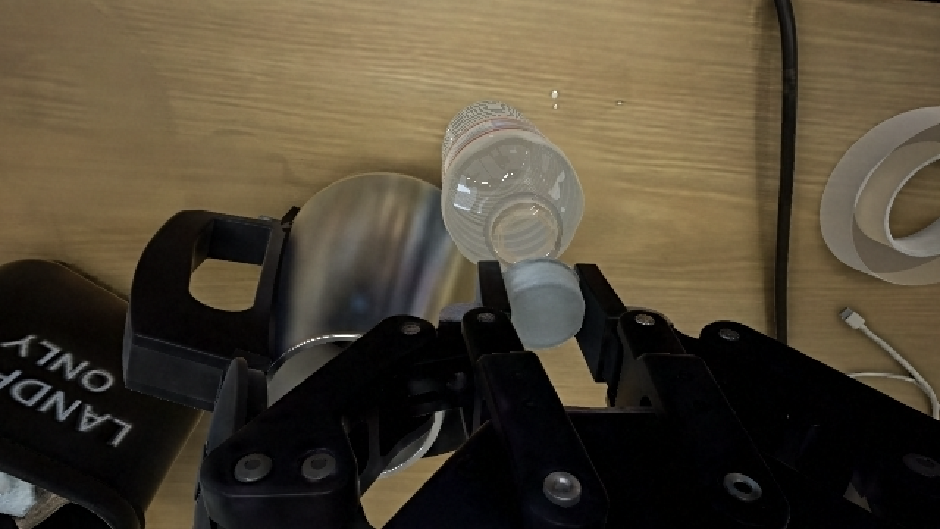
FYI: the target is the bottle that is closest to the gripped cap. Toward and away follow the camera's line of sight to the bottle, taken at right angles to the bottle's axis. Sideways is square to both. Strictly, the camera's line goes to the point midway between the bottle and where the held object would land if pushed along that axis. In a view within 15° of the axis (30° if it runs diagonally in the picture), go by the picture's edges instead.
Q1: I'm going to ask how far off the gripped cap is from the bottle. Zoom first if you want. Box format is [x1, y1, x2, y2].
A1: [450, 190, 630, 370]
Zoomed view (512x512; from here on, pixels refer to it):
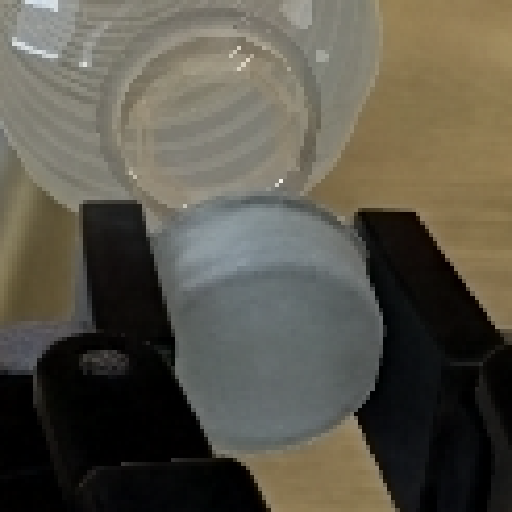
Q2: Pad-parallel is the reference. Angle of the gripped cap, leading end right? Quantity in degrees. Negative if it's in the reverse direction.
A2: 0
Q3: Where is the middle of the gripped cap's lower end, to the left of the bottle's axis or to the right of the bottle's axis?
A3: left
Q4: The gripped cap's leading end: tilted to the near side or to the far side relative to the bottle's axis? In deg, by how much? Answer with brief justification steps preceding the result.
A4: Leading end at (246, 298)
10 mm back along its center line: (260, 352)
If it were straight, that would be at (262, 340)
The difference has a component of 11.7 px to the far side
At about 8.15 px/mm, that's 11.7 / 8.15 = 1.4 mm
Its back end leans asin(1.4 / 10) = 8° that way, so its leading end points to the near side
Answer: near side, 8 degrees
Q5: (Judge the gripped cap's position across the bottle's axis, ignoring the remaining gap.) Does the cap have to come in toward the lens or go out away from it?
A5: in
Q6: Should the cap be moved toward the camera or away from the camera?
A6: toward the camera
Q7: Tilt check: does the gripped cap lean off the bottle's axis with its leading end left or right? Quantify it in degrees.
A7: right, 4 degrees
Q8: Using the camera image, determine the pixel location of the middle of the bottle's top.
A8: (221, 147)
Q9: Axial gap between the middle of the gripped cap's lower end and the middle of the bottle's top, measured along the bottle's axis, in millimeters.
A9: 28.4 mm
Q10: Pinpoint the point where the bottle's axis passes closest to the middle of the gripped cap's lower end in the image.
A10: (258, 237)
